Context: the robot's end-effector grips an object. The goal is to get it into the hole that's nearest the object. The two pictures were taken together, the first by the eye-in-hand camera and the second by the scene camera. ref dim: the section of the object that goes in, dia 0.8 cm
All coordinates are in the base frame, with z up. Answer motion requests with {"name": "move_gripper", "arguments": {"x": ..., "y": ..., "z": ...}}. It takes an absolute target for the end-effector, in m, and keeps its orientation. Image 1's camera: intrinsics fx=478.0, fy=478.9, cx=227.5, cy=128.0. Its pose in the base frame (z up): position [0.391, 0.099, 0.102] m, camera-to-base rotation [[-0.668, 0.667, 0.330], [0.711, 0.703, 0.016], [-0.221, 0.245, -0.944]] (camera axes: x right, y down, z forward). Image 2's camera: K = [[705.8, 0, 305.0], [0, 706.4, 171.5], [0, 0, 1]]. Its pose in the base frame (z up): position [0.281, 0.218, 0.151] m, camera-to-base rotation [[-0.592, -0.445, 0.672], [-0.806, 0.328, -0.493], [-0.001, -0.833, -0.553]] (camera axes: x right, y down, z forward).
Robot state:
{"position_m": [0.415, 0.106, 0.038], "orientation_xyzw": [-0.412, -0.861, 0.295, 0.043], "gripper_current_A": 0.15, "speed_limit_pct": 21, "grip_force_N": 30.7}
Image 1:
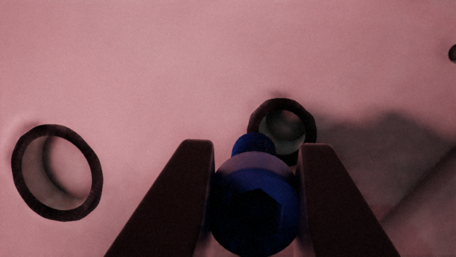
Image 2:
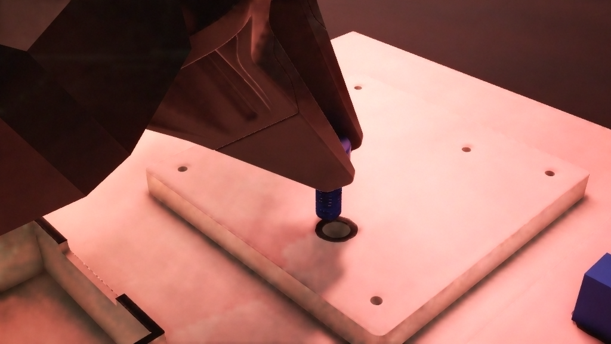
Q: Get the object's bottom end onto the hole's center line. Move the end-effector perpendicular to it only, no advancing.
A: {"name": "move_gripper", "arguments": {"x": 0.409, "y": 0.107, "z": 0.038}}
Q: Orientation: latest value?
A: [-0.412, -0.861, 0.295, 0.043]
